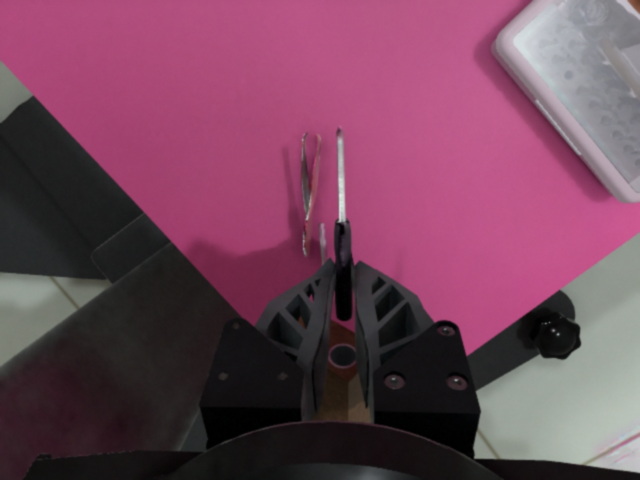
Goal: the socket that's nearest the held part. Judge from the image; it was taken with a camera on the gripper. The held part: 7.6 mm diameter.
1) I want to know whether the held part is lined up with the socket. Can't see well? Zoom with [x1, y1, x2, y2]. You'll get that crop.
[280, 210, 450, 380]
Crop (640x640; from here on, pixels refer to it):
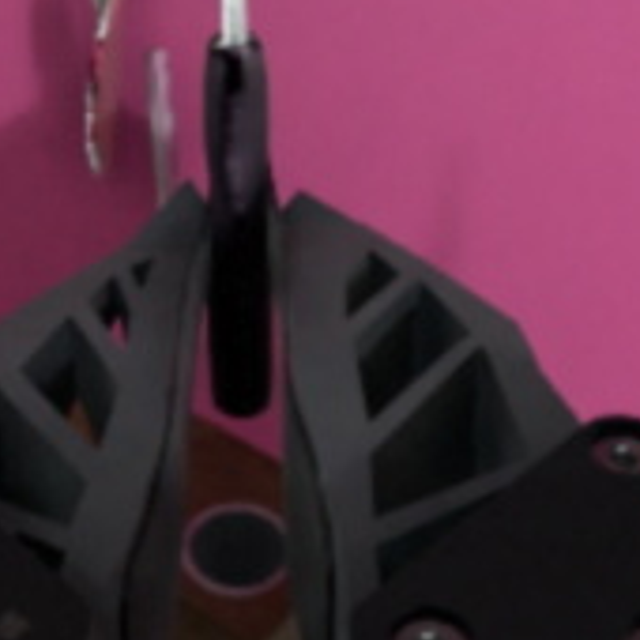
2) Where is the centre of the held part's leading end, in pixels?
(242, 401)
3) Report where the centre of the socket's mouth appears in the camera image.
(237, 548)
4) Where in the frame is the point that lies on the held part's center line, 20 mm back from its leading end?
(238, 258)
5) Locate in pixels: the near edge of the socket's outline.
(238, 587)
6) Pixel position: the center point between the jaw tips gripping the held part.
(239, 178)
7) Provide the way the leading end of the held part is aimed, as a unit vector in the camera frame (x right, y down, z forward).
[0.05, 0.85, 0.52]
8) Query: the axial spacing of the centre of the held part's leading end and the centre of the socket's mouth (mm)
23.2
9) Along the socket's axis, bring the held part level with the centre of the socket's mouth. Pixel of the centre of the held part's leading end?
(243, 538)
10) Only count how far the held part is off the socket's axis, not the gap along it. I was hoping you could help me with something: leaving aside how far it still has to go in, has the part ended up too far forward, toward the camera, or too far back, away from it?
back
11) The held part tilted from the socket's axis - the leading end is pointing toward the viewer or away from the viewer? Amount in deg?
5.2° toward
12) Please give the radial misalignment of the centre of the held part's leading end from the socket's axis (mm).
1.7
